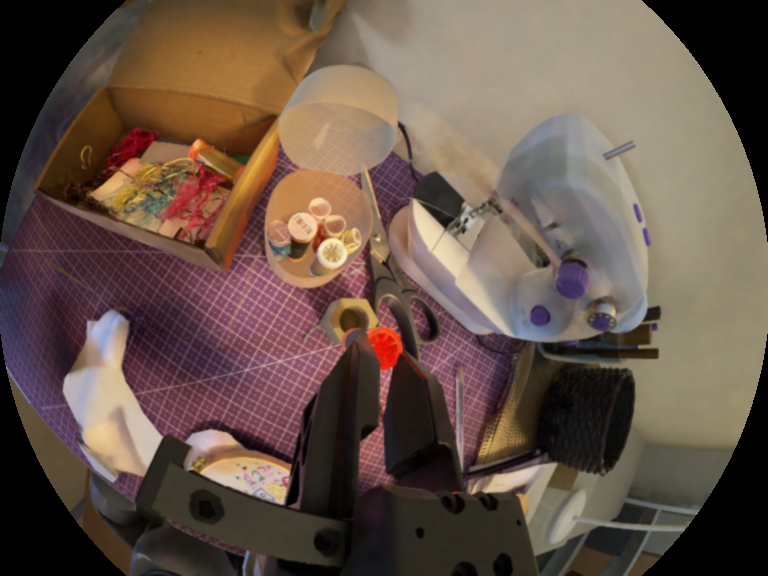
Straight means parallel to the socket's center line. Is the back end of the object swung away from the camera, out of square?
No
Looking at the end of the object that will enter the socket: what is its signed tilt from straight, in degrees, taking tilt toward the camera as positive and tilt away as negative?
-5.8°
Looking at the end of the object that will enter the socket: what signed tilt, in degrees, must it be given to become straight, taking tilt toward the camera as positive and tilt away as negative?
5.8°
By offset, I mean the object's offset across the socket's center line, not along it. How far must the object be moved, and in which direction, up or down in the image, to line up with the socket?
15 mm up
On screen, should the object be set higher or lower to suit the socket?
higher
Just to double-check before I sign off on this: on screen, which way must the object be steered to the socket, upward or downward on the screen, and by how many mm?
Upward, 15 mm
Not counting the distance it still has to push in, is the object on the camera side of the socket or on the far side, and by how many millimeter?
On the camera side, 6 mm.
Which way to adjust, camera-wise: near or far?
Far.
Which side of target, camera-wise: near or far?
Near.
